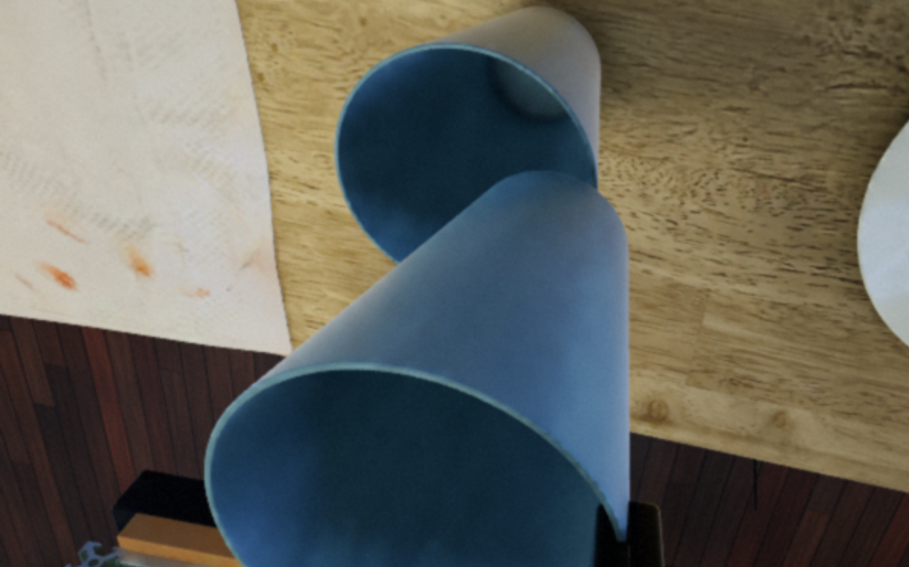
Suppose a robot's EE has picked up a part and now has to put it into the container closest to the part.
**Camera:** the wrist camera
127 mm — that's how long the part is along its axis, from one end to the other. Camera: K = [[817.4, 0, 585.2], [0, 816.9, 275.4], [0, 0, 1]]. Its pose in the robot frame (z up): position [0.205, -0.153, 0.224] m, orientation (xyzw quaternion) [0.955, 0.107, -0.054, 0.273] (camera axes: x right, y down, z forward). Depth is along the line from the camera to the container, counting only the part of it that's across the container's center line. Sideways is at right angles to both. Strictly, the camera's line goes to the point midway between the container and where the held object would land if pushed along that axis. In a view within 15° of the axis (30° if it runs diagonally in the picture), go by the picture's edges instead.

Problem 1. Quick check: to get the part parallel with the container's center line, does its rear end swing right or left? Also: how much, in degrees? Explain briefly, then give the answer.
Leading end at [549, 242]
50 mm back along its center line: [510, 326]
If it were straight, that would be at [514, 327]
The difference has a component of 3.5 px left
At about 3.58 px/mm, that's 3.5 / 3.58 = 1.0 mm
Its rear end leans asin(1.0 / 50) = 1° that way, so its leading end points right
Answer: 1 degree right
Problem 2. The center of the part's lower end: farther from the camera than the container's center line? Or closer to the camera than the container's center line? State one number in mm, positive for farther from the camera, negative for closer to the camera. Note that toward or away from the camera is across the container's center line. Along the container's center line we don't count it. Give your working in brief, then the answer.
Leading end at [549, 242], container at [463, 179]
Gap along the axis ≈ 1.4 mm
Pushed straight in, it lands at [550, 240]
Its miss has a component of 11.1 px farther from the camera
Scale that way ≈ 2.64 px/mm
Offset = 11.1 / 2.64 = 4.2 mm
Answer: 4.2
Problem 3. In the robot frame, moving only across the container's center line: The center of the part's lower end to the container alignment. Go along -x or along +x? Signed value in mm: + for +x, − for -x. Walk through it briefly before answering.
Move right ≈ -34.4 mm, along [0.95, -0.31, 0.00]
Move farther from the camera ≈ -4.2 mm, along [-0.31, -0.95, 0.00]
x: -34.4 × 0.95 + -4.2 × -0.31 = -31.4 mm
Answer: -31.4
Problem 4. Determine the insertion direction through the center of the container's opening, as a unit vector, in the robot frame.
[0.00, 0.00, -1.00]
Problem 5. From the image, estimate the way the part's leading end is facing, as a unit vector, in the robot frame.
[0.02, 0.00, -1.00]
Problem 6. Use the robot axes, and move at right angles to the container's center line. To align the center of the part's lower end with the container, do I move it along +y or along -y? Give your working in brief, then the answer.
Move right ≈ -34.4 mm, along [0.95, -0.31, 0.00]
Move farther from the camera ≈ -4.2 mm, along [-0.31, -0.95, 0.00]
y: -34.4 × -0.31 + -4.2 × -0.95 = 14.7 mm
Answer: +y
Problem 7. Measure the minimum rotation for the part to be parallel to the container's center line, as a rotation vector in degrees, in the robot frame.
[0, 1, 0]
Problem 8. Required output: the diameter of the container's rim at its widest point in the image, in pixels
267
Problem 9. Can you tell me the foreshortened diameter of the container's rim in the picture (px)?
226
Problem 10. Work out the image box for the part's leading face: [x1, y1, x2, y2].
[473, 169, 627, 308]
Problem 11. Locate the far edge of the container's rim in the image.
[416, 273]
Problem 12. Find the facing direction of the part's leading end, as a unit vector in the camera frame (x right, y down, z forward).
[0.18, -0.50, 0.84]
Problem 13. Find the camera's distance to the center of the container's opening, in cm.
26.9 cm
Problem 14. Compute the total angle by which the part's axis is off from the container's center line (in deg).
1
